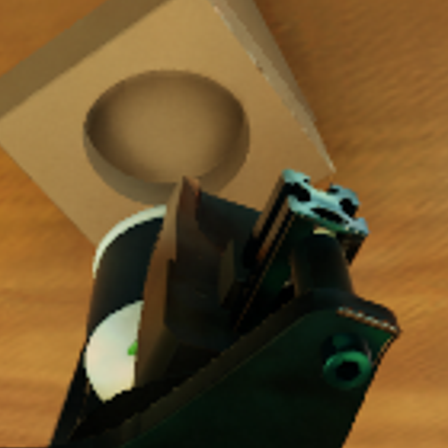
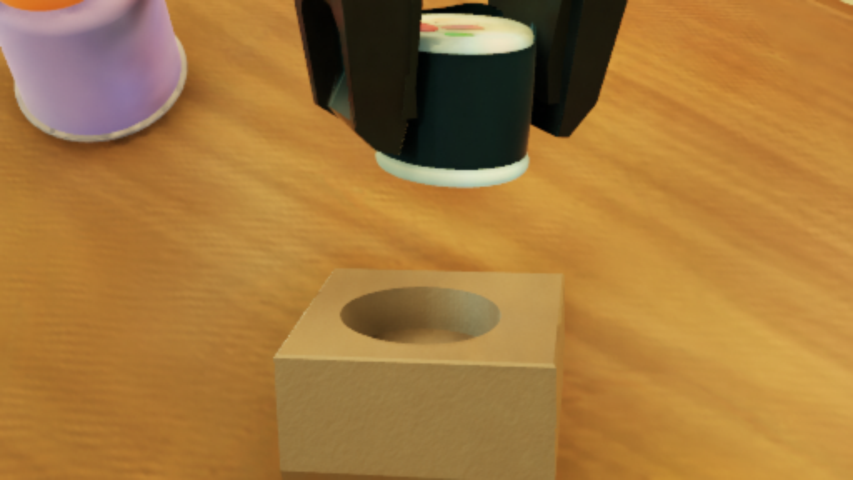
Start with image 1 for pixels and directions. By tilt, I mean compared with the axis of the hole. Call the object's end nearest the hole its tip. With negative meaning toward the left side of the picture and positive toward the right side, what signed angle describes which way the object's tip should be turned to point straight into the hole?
-3°
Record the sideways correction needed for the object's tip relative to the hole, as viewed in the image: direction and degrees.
Left, 3°
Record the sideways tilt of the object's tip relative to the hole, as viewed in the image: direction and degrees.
Right, 3°
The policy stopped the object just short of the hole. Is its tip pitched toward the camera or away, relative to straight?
Its tip is pitched away from the camera.
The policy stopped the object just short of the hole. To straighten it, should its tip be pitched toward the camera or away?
Its tip should be pitched toward the camera.
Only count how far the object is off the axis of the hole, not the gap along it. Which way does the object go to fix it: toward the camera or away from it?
Toward the camera, 11.8 mm.
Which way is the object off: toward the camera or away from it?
Away from the camera, 11.8 mm.
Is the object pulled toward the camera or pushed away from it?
pushed
